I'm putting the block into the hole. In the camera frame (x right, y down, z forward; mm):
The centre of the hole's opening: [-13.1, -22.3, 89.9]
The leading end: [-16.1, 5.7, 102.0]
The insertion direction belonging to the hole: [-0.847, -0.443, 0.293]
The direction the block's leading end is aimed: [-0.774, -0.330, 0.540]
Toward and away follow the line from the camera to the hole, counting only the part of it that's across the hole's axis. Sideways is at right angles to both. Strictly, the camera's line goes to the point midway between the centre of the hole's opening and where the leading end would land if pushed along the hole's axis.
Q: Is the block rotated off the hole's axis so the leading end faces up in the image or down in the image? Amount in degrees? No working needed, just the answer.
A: down, 3.9°

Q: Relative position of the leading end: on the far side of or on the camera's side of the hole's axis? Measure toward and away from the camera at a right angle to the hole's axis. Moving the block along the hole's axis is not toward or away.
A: far side

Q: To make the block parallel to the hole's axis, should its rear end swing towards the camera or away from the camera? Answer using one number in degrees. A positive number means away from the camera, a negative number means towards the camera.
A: +15.7

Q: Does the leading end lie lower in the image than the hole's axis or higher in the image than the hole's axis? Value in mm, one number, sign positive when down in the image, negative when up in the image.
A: +26.3
